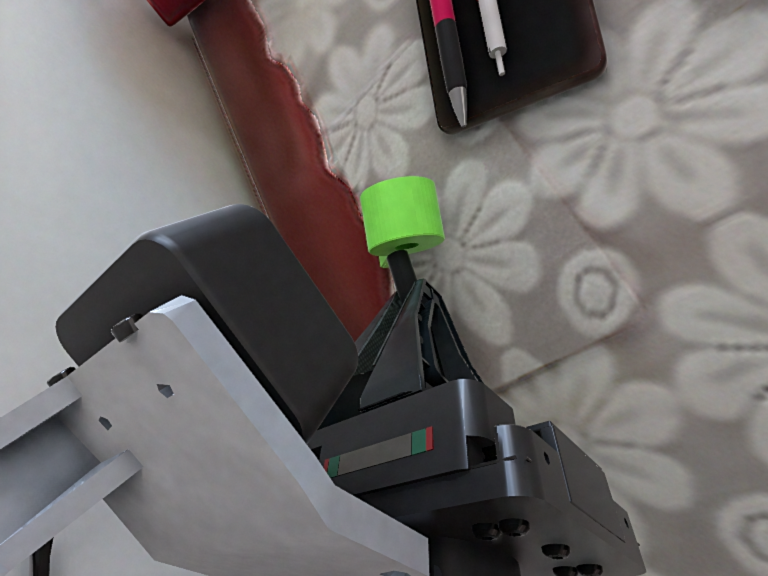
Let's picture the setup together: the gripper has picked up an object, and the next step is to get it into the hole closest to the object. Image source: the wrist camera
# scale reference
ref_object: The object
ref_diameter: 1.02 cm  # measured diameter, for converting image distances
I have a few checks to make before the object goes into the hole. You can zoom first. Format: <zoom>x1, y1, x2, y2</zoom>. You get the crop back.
<zoom>350, 220, 450, 320</zoom>
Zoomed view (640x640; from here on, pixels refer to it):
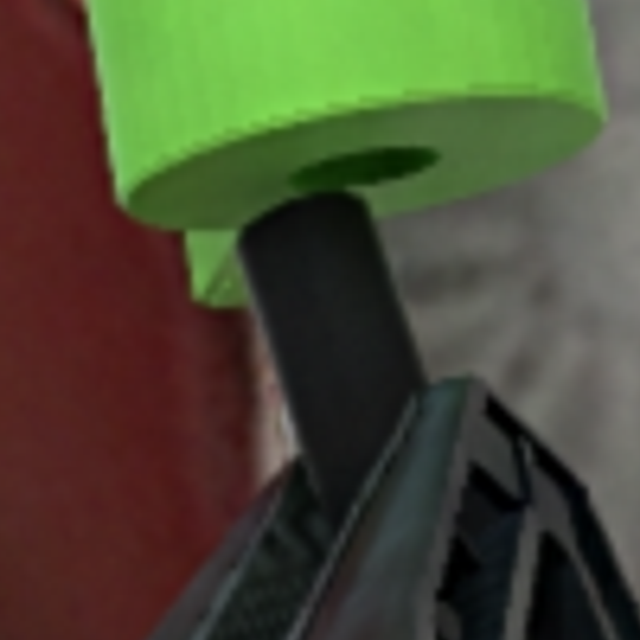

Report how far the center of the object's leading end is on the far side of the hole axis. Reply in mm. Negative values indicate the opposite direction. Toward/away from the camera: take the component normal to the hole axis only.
3

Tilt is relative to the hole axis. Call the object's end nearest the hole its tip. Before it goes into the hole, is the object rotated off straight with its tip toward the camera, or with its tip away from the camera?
It's rotated with its tip away from the camera.

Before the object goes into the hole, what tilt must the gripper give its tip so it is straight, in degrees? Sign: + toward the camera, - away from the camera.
+13°

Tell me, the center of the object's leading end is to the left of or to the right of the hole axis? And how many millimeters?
5 mm left

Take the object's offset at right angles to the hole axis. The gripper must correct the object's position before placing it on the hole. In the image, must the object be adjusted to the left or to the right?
To the right

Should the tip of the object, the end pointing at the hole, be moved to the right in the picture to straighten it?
Yes

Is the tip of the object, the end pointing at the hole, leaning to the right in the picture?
No

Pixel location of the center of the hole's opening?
[363, 169]

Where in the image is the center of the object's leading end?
[302, 227]

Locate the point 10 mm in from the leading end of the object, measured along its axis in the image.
[343, 351]

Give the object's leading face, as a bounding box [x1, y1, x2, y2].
[233, 190, 370, 263]

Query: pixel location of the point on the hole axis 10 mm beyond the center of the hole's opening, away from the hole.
[386, 307]

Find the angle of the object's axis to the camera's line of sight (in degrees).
66

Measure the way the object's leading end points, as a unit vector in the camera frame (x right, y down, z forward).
[-0.28, -0.89, 0.35]

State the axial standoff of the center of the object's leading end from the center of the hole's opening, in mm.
3

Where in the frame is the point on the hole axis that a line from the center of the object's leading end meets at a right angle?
[369, 207]

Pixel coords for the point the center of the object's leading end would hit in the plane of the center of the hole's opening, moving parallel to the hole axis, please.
[295, 189]

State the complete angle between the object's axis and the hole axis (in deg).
15
